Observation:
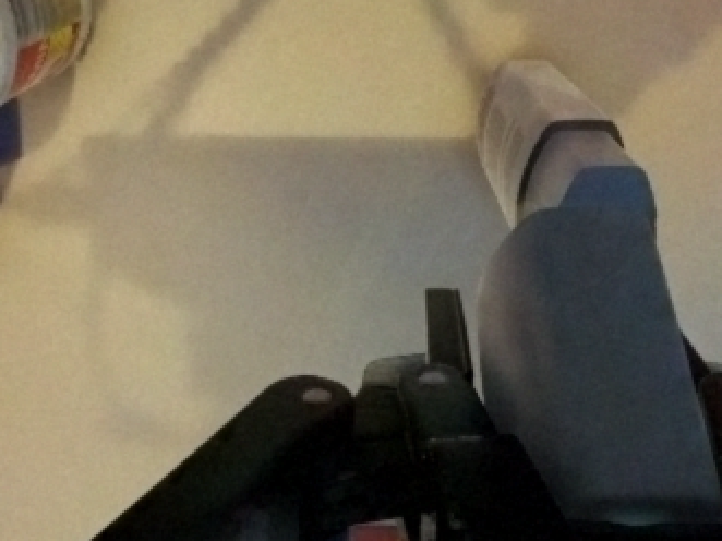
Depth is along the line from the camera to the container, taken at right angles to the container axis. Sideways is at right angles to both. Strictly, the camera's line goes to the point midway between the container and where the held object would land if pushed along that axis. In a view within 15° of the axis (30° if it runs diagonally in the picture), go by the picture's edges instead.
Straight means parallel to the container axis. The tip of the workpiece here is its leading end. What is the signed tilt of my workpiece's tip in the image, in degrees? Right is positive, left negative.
15°

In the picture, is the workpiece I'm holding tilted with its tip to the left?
No

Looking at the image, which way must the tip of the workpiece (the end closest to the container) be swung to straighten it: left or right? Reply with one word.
left

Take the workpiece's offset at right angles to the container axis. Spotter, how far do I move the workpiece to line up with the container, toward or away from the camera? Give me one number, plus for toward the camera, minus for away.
-21 mm

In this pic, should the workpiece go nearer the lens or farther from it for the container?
Farther

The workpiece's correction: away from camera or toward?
Away from the camera.

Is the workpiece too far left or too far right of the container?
left

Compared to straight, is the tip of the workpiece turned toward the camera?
Yes

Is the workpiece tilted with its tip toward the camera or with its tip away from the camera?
It's tilted 24° with its tip toward the camera.
